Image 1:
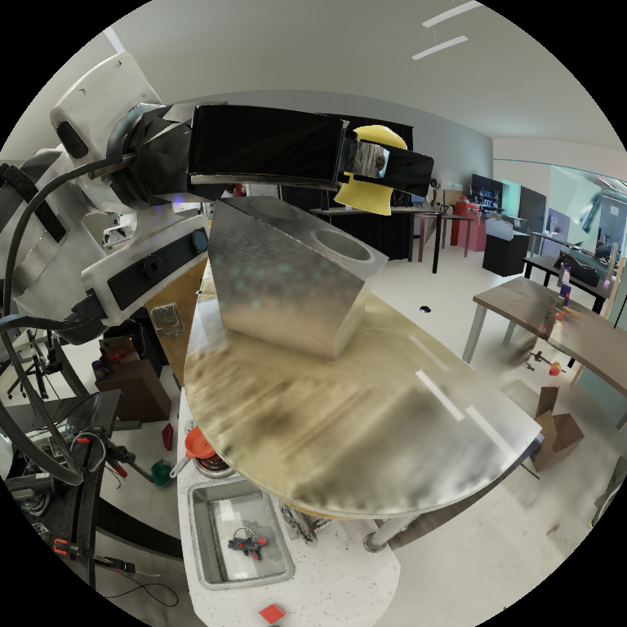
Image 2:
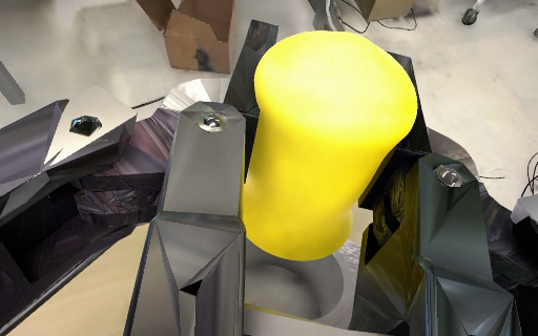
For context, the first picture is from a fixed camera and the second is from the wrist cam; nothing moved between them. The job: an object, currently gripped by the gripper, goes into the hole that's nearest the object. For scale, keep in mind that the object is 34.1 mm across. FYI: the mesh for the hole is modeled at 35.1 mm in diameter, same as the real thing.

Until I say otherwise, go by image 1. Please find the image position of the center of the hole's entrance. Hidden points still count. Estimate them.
(343, 244)
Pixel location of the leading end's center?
(362, 207)
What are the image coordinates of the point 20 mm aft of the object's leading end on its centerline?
(370, 174)
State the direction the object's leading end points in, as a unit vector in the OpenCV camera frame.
[-0.19, 0.82, 0.53]
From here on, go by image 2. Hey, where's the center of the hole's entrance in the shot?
(290, 268)
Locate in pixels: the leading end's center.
(292, 206)
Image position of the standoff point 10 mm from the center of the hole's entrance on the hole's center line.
(299, 247)
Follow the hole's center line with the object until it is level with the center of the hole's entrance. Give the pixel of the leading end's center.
(271, 260)
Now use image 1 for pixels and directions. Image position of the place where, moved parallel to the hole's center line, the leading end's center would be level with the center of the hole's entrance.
(346, 242)
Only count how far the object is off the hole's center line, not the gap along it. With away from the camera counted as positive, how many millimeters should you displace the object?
-6.4 mm
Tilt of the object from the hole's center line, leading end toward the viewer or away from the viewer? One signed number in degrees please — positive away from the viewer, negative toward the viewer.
-2
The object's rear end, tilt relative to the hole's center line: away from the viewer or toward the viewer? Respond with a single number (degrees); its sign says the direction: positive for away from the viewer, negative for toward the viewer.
+2
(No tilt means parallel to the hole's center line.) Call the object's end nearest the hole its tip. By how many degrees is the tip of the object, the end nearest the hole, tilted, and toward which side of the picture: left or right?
10° to the right
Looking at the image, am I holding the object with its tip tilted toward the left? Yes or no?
No
